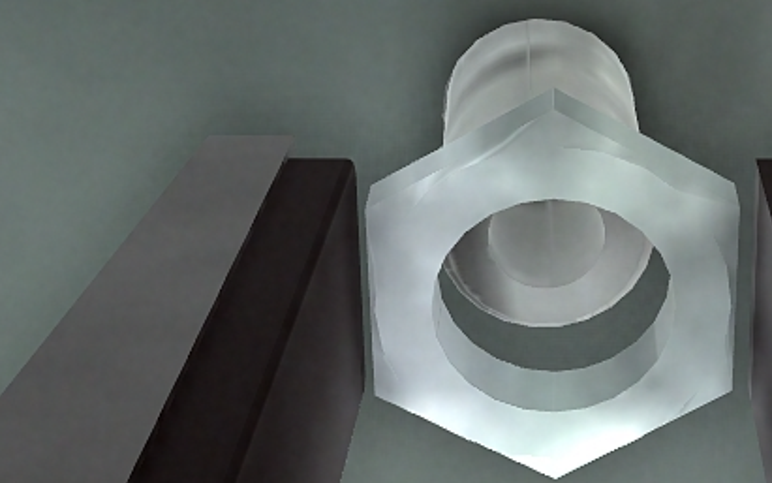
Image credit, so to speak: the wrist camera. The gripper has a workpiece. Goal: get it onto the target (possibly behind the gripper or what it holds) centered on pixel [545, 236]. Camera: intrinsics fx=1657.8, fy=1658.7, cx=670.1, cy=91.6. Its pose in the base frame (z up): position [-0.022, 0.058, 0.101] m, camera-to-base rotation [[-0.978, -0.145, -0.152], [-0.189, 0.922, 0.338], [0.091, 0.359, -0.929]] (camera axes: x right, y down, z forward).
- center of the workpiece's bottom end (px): (554, 271)
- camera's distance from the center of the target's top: 8.3 cm
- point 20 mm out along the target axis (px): (557, 465)
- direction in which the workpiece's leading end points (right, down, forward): [-0.06, -0.38, 0.92]
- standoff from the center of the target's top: 1.9 mm
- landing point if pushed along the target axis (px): (553, 253)
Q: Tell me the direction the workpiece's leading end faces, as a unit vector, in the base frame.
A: [-0.03, -0.03, -1.00]
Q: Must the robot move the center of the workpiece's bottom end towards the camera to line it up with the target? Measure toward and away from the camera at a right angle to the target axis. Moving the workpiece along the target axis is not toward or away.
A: yes
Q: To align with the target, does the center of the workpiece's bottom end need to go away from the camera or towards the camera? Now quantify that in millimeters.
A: 1.0 mm towards
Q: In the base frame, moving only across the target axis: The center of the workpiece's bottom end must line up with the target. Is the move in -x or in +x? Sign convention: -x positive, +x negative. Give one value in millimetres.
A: -0.5
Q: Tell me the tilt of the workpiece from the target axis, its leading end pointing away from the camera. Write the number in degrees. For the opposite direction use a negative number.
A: -1
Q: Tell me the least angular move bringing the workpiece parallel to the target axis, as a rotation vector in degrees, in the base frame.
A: [2, -2, 0]
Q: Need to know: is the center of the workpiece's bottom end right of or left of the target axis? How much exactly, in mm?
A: 0.3 mm right
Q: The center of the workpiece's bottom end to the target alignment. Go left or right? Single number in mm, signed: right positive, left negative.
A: -0.3
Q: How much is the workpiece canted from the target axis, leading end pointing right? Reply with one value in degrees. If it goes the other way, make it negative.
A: +2
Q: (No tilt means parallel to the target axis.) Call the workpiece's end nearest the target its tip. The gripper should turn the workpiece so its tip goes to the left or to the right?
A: So the tip goes to the left.
